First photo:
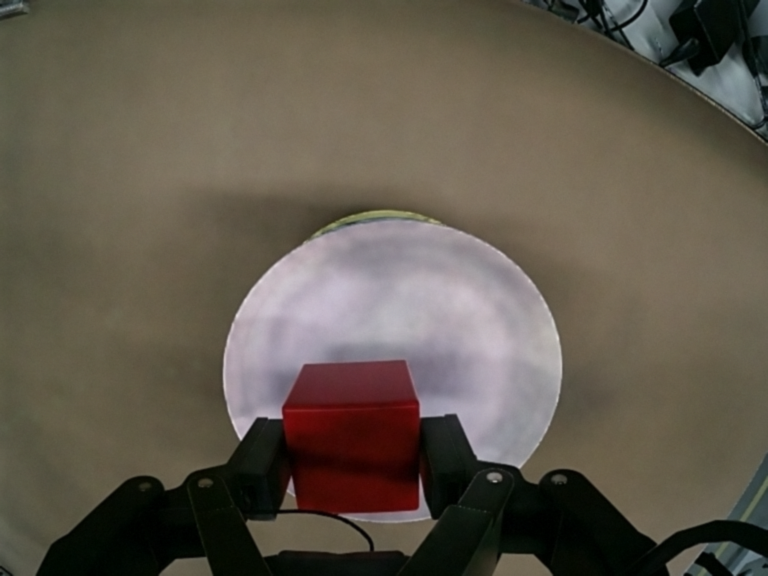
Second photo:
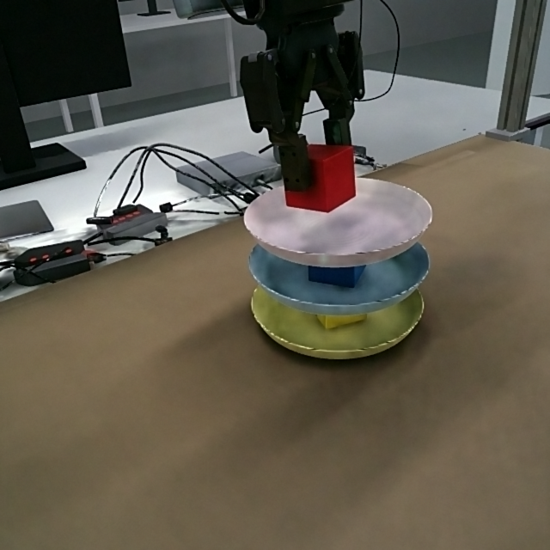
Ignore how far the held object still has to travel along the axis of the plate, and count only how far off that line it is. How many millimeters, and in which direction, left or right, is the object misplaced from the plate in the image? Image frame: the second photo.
13.9 mm, left
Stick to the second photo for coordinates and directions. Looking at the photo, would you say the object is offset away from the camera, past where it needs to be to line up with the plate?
No
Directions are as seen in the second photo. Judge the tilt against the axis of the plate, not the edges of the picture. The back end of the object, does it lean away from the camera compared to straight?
Yes
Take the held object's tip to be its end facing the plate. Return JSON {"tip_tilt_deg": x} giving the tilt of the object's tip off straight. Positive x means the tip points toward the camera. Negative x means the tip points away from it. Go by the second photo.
{"tip_tilt_deg": 4}
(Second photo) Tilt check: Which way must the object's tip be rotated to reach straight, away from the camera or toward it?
The tip must be rotated 4° away from the camera.
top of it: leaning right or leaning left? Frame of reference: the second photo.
left
